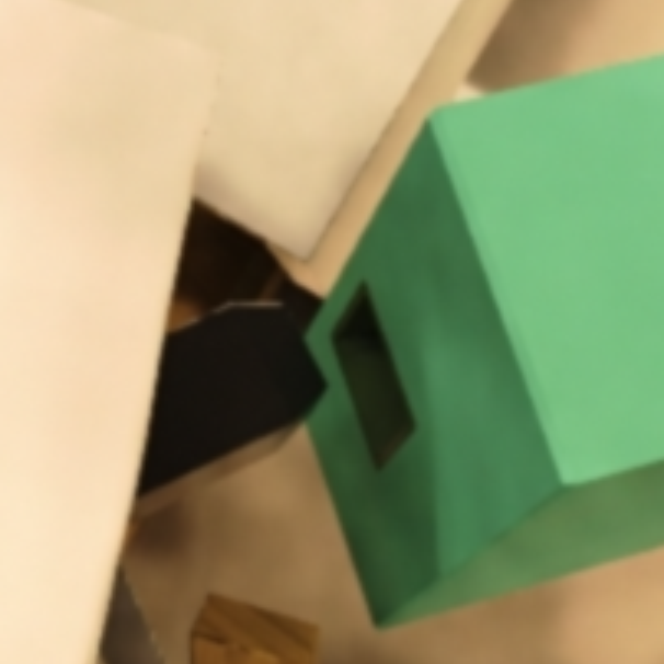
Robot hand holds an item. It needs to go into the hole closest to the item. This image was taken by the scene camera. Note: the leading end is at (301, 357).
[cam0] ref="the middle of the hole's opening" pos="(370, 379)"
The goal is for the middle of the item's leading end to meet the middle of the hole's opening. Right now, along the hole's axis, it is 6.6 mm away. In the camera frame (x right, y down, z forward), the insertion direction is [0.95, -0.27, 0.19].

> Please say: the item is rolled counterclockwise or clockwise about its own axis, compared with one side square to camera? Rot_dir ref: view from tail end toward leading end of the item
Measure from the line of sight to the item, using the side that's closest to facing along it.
Counterclockwise

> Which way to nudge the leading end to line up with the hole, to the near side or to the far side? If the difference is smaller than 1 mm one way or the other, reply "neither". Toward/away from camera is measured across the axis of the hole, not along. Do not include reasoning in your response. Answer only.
Far side

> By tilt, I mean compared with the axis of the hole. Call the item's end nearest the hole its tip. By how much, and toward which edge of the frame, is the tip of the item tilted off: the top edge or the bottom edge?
11° toward the top edge

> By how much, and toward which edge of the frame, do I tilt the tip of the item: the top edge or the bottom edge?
11° toward the bottom edge

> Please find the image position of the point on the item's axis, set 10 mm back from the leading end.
(184, 413)

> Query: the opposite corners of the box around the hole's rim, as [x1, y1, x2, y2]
[335, 293, 409, 459]

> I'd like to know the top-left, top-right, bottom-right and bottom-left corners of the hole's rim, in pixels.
(365, 293), (409, 419), (376, 459), (335, 341)

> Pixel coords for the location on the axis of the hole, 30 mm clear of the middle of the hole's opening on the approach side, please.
(7, 475)

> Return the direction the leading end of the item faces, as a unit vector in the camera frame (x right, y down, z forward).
[0.89, -0.44, 0.14]

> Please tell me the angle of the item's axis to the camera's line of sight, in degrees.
75°

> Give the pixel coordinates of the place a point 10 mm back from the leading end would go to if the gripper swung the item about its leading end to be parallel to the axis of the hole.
(176, 389)

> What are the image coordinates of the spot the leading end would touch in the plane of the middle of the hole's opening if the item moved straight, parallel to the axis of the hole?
(381, 336)

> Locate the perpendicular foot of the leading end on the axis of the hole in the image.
(293, 399)
